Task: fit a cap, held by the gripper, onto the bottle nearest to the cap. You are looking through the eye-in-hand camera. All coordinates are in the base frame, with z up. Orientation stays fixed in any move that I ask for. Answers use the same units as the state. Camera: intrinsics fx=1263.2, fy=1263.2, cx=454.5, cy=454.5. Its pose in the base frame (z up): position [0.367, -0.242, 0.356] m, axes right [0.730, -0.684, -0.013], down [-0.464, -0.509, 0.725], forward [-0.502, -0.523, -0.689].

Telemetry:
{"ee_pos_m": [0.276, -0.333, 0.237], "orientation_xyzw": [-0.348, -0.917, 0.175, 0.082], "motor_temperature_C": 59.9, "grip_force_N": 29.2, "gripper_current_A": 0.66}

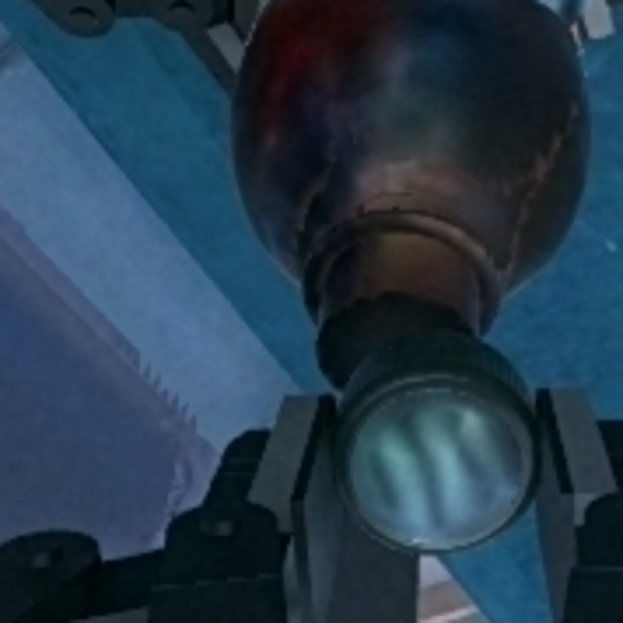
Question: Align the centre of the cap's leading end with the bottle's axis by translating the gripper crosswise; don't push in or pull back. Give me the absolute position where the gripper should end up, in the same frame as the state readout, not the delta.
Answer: [0.272, -0.328, 0.237]

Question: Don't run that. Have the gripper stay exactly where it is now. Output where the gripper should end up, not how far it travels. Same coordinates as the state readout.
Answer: [0.276, -0.333, 0.237]
